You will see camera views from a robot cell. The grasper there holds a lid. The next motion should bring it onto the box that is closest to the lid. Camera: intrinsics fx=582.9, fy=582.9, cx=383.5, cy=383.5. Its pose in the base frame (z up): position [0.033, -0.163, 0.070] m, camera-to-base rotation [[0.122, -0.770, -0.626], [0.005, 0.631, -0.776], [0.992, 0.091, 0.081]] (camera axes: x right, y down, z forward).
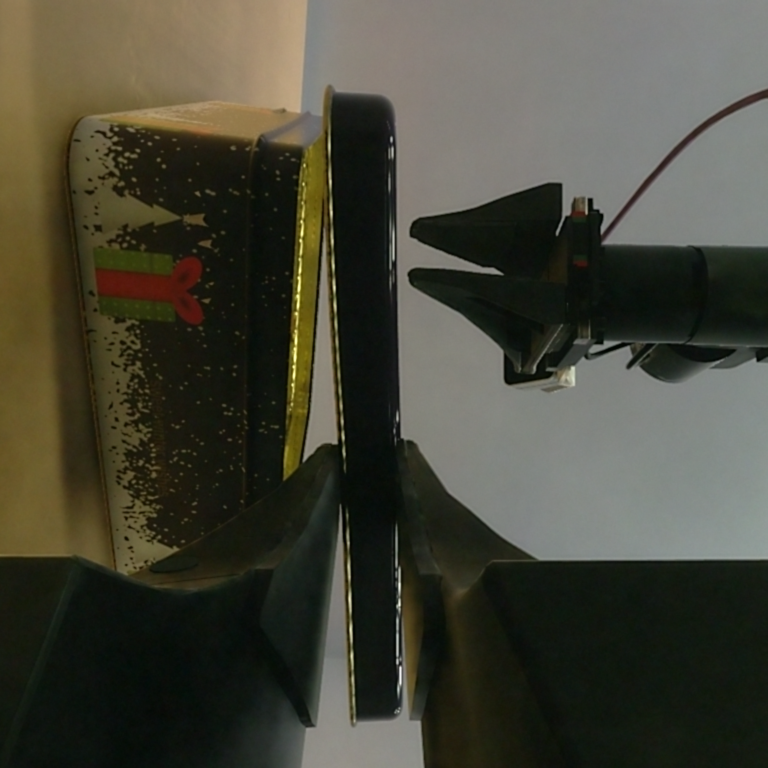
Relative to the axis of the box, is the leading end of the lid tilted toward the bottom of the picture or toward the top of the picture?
down

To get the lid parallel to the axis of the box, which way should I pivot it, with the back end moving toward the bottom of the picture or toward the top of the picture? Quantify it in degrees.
down, 6.3°

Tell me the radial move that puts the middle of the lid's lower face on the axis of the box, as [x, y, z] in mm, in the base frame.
[-9.7, -33.9, 0.0]

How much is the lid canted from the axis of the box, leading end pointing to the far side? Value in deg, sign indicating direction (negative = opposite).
+3.7

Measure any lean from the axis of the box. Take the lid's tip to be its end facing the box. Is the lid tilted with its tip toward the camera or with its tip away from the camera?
It's tilted 3.7° with its tip away from the camera.

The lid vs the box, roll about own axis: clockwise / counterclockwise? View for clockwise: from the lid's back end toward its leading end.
clockwise

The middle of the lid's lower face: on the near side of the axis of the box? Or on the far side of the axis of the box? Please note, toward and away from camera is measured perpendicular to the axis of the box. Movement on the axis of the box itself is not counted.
near side

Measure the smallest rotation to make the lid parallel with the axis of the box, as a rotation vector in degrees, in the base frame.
[-1, -7, 0]

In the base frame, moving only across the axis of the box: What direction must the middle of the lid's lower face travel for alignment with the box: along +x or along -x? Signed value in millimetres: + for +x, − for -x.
-10

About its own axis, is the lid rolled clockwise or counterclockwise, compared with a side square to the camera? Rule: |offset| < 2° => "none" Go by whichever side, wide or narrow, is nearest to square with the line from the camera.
counterclockwise

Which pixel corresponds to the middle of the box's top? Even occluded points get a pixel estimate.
(307, 340)

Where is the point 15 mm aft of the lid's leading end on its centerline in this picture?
(388, 374)

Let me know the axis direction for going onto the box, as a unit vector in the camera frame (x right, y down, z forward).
[-0.99, -0.09, -0.08]

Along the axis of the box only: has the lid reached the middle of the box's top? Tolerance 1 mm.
no

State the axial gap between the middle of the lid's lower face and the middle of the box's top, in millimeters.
19 mm

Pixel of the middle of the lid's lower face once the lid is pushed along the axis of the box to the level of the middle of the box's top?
(300, 370)

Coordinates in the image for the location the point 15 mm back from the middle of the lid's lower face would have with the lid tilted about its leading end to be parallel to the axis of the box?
(388, 378)
